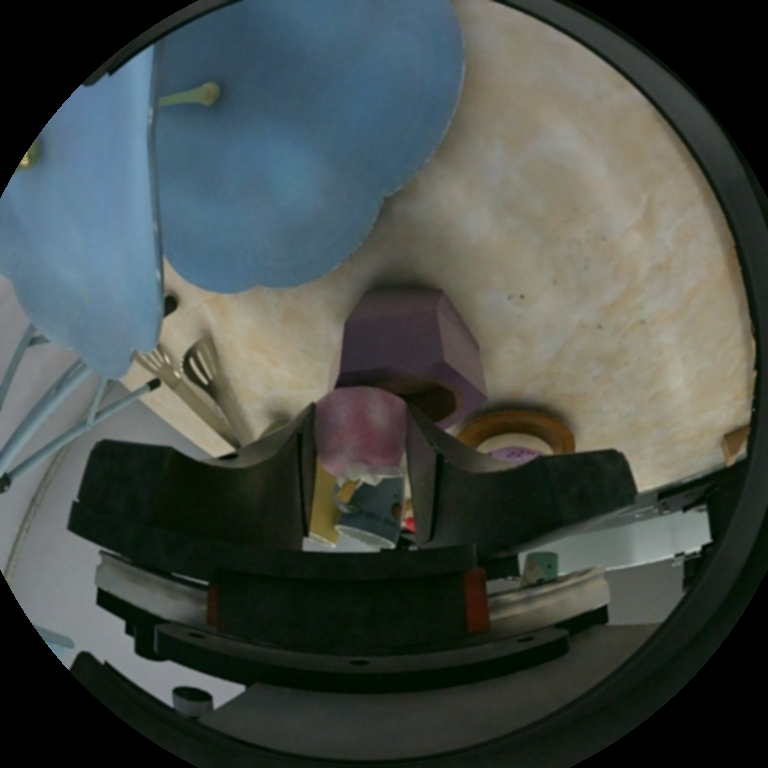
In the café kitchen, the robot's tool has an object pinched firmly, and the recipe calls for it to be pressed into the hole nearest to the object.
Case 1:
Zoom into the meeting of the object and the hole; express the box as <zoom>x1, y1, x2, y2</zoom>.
<zoom>250, 310, 550, 610</zoom>
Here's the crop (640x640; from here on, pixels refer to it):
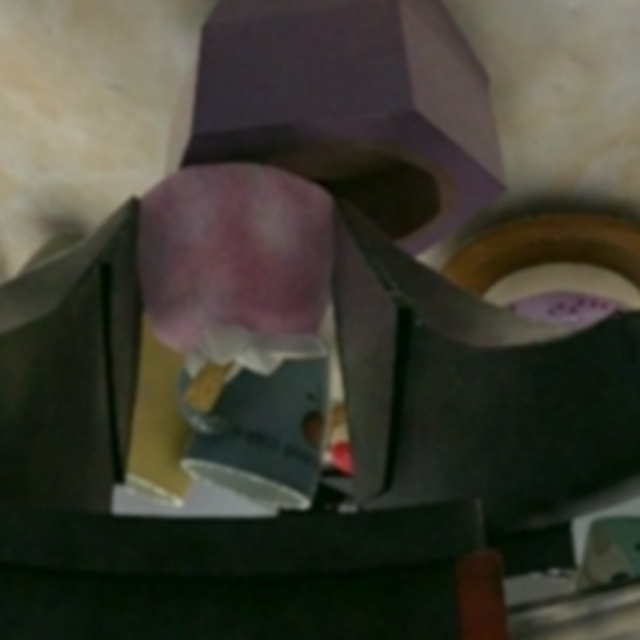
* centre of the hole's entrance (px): (328, 209)
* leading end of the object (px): (237, 221)
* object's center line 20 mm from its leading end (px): (235, 292)
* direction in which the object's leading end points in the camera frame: [-0.02, -0.80, 0.59]
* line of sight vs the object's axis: 59°
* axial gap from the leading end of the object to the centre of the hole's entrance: 4 mm
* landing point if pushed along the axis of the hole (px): (237, 208)
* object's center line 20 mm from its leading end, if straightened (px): (234, 295)

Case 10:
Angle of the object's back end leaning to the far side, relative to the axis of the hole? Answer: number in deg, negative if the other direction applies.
-6

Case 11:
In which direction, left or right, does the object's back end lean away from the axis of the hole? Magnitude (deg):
1° right

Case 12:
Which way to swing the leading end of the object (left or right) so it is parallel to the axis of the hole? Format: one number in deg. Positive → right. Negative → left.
+1
